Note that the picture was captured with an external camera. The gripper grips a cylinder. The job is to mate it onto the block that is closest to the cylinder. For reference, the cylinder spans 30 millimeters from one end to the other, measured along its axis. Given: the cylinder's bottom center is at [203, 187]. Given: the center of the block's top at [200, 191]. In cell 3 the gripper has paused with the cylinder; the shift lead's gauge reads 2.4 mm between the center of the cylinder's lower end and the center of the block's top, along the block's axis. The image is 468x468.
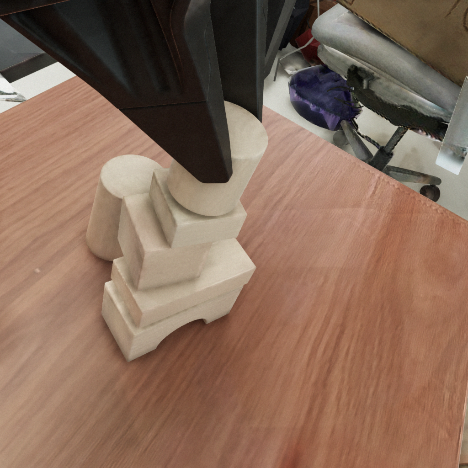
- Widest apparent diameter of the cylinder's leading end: 75 px
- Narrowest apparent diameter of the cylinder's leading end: 52 px
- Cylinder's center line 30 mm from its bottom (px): [229, 128]
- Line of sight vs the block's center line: 46°
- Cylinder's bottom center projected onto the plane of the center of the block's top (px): [202, 191]
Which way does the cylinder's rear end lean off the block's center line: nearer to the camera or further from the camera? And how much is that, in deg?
Nearer, 1°
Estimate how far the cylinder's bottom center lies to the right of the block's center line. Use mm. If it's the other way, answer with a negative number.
1
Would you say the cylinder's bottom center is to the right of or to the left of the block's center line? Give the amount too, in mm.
Right, 1 mm
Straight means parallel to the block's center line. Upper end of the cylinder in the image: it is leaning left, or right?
right
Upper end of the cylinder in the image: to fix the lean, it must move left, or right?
left
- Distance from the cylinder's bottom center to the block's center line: 1 mm
